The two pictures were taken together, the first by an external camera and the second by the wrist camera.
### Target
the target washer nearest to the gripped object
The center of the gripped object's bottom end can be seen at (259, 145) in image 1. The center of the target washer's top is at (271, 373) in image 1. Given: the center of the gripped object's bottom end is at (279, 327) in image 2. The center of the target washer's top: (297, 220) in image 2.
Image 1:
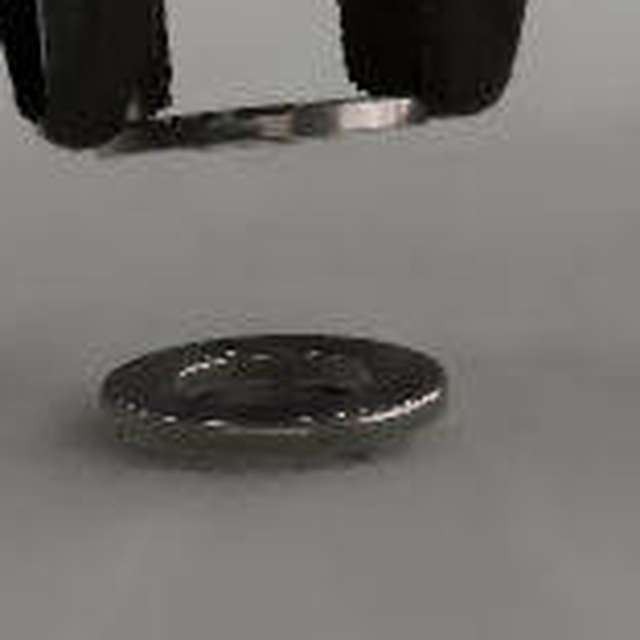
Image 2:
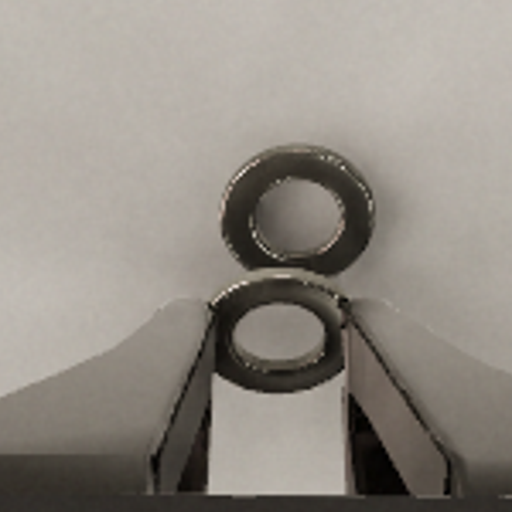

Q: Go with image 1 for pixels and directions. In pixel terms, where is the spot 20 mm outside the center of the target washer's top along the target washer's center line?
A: (255, 21)
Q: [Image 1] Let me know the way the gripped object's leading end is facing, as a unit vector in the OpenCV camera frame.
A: [0.10, 0.99, 0.01]
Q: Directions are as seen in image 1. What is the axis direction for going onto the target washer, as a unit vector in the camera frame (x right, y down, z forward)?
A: [0.08, 0.97, 0.22]
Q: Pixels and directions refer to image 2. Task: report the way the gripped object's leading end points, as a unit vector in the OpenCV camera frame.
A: [-0.06, -0.56, 0.82]
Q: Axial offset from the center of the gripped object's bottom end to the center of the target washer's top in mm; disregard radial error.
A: 12 mm
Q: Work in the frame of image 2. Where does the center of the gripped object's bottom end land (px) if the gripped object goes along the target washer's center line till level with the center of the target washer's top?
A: (278, 278)
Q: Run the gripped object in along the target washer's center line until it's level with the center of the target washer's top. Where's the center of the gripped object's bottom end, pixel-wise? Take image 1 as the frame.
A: (267, 335)
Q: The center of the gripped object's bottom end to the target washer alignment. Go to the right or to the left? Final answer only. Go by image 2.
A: Right
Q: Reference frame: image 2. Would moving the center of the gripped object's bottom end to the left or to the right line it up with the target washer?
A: Right
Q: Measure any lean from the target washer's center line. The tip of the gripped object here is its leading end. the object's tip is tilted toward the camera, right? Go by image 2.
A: yes
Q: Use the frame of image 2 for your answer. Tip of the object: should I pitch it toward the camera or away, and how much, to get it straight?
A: Away, 12°
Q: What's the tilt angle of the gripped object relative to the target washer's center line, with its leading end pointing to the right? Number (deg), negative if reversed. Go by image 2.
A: 1
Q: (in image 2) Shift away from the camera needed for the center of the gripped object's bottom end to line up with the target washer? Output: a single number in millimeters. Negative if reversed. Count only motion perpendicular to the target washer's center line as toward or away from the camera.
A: -8
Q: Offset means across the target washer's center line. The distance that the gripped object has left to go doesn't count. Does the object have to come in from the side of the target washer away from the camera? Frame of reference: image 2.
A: Yes
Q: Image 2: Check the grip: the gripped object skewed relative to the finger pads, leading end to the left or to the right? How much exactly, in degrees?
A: Unclear from this view: probably between 21° left and 27° right. A closer look or another angle would help.
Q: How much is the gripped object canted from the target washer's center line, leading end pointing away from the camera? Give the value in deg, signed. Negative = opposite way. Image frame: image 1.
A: -11
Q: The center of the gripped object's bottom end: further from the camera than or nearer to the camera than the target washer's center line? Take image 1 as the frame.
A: Further
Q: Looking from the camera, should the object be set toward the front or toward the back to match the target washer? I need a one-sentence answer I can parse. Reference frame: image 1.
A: It should be set toward the front.
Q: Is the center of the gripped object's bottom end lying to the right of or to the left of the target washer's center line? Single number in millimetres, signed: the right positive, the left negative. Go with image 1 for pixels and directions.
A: 0
